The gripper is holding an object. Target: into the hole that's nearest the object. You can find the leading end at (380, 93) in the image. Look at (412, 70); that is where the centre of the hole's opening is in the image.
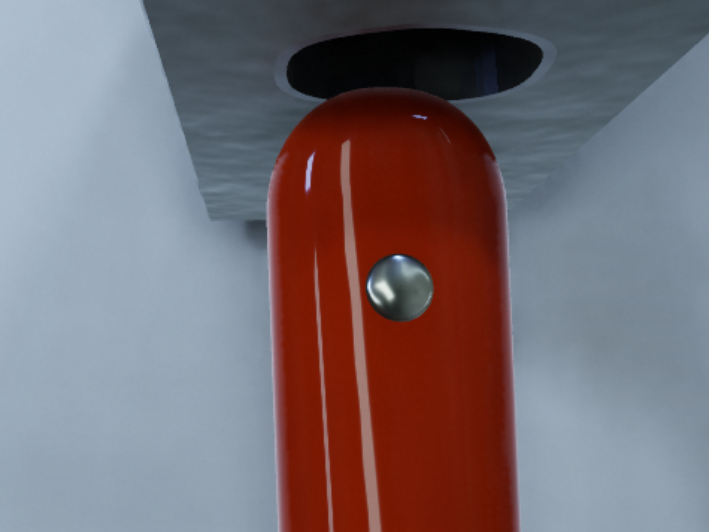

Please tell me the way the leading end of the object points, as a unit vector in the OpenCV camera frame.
[-0.01, -0.97, 0.25]

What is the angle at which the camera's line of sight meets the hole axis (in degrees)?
68

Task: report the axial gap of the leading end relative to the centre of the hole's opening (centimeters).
0.1

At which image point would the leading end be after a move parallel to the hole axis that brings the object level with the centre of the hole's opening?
(379, 81)

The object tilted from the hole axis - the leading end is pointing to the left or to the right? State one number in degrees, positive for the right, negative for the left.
1

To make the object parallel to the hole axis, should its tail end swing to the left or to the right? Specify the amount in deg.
1° right

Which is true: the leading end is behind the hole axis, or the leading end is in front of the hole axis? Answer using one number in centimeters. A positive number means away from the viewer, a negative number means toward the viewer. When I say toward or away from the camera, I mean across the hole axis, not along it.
0.2

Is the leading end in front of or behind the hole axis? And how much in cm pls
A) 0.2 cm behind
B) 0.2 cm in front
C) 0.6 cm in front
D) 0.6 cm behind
A

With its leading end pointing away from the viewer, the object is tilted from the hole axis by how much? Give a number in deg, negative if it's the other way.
-1

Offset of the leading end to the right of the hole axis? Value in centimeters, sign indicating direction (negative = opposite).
-0.3
